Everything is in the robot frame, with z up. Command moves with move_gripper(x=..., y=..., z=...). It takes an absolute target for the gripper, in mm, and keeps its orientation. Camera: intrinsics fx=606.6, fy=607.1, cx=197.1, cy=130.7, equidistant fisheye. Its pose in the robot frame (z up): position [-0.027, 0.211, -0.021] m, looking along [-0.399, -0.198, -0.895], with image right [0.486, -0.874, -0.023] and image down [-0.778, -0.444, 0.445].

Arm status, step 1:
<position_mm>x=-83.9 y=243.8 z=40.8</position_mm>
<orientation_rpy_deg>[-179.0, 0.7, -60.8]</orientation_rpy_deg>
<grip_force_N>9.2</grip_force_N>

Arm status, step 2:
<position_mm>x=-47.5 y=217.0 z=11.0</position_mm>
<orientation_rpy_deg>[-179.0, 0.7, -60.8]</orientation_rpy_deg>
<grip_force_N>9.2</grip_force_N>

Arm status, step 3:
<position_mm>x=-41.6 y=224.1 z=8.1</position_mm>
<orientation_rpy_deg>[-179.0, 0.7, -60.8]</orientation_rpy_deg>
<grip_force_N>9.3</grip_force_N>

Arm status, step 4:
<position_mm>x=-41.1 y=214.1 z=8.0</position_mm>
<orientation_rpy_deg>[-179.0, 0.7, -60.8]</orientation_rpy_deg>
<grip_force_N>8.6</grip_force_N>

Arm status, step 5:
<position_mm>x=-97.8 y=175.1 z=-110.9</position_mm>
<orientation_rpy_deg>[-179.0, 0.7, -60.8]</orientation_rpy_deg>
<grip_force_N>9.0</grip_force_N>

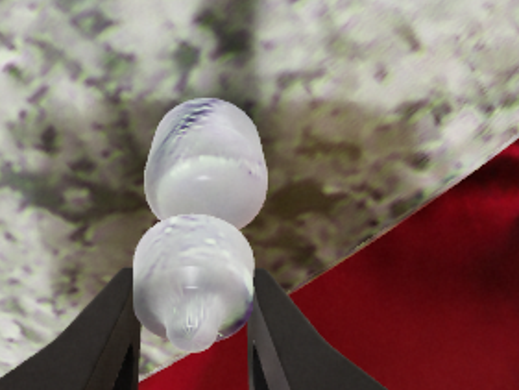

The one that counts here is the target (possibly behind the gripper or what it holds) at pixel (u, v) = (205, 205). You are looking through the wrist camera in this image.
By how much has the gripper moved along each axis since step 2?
x=-50.3 y=-41.9 z=-121.9
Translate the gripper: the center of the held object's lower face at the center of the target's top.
move_gripper(x=-98.6, y=172.5, z=-132.8)
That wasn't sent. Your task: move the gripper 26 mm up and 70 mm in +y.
move_gripper(x=-97.8, y=245.1, z=-84.9)
